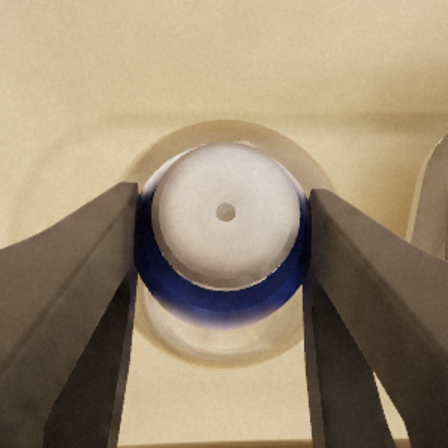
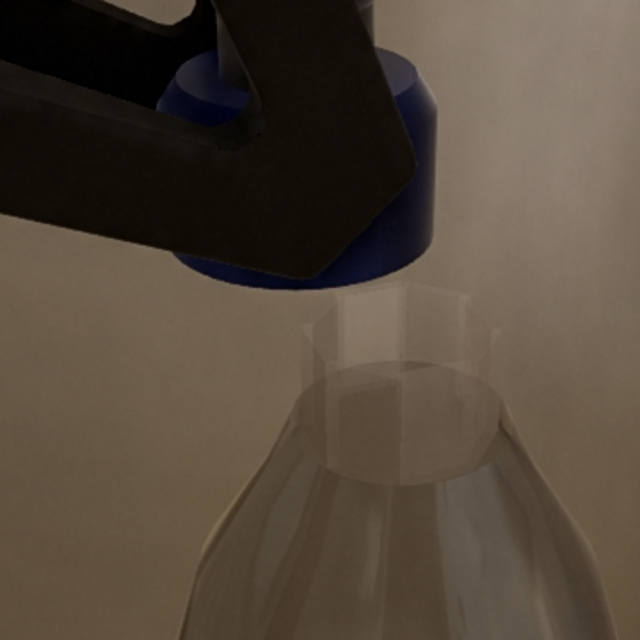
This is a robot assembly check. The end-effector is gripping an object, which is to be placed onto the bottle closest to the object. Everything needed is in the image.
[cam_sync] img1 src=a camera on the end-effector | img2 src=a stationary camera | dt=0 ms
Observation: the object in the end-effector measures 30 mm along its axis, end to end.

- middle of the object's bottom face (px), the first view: (220, 246)
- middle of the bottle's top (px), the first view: (228, 197)
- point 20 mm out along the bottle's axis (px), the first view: (231, 171)
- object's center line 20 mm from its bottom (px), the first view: (223, 225)
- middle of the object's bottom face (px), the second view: (300, 228)
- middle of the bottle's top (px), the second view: (402, 326)
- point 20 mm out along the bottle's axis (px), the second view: (404, 146)
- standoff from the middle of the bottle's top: 12 mm
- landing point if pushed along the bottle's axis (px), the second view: (303, 333)
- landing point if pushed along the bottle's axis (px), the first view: (219, 255)
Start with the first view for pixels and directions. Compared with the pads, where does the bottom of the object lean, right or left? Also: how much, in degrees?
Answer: 0 degrees
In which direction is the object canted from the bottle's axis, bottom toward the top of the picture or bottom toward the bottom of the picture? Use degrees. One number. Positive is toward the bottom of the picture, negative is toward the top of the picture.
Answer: 0
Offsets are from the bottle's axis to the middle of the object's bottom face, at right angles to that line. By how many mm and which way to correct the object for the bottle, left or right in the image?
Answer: 2 mm right
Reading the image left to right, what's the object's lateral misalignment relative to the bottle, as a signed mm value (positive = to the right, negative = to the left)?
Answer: -2 mm
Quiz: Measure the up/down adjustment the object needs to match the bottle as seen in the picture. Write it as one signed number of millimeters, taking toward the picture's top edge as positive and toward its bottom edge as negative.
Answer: +10 mm
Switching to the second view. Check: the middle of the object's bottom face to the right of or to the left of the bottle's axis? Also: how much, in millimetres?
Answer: 10 mm left
